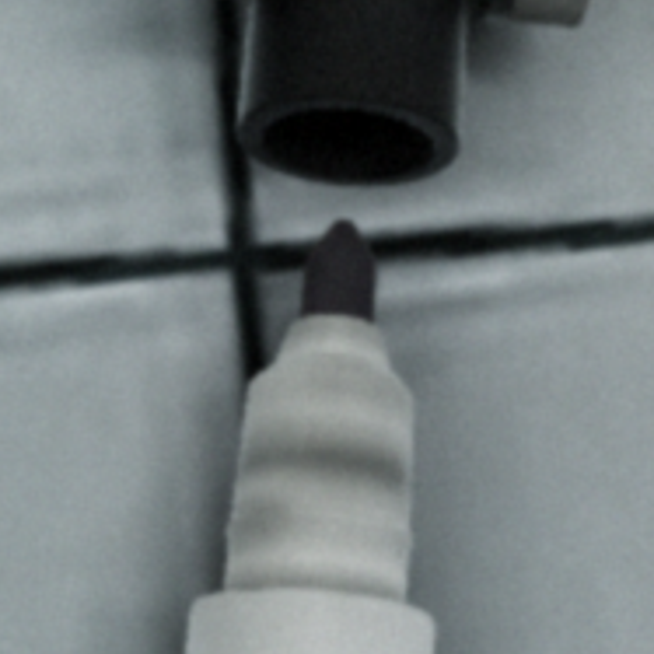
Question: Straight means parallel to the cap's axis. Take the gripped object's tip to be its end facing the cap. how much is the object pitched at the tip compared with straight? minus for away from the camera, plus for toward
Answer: -2.6°
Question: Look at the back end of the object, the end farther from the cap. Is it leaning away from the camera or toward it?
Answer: Toward it
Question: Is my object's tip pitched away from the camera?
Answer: Yes.
